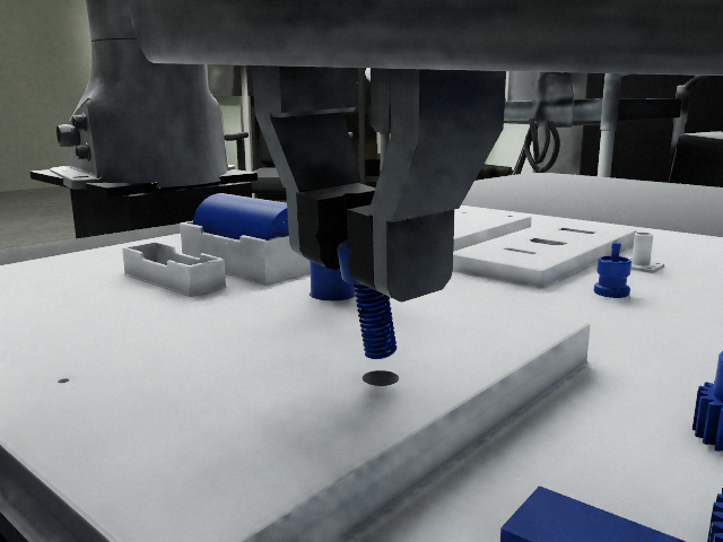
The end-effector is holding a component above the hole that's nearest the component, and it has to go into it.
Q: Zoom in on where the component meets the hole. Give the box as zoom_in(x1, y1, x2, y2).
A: zoom_in(310, 240, 490, 420)
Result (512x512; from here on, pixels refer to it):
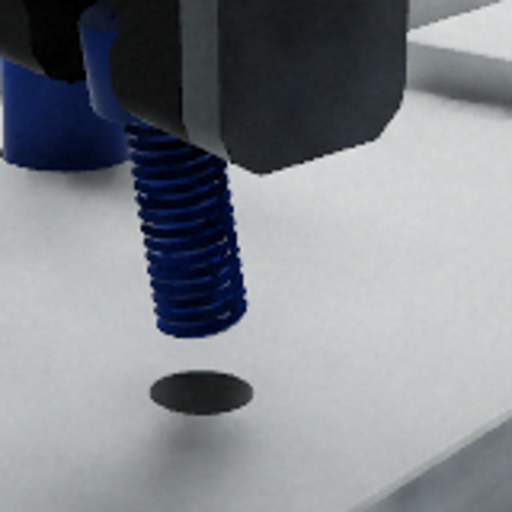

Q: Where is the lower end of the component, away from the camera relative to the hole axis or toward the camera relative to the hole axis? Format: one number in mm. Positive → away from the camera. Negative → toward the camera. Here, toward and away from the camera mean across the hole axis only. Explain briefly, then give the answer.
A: Leading end at (202, 318), hole at (201, 391)
Gap along the axis ≈ 7.0 mm
Pushed straight in, it lands at (202, 393)
Its miss has a component of 2.7 px toward the camera
Scale that way ≈ 4.83 px/mm
Offset = 2.7 / 4.83 = 0.6 mm
Final answer: -0.6

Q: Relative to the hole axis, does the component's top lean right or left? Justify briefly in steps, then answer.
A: Leading end at (202, 318)
10 mm back along its center line: (186, 212)
If it were straight, that would be at (203, 208)
The difference has a component of 17.1 px left
At about 11.78 px/mm, that's 17.1 / 11.78 = 1.5 mm
Its top leans asin(1.5 / 10) = 9° that way, so its leading end points right
Final answer: left
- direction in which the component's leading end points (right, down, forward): [0.15, 0.94, 0.32]
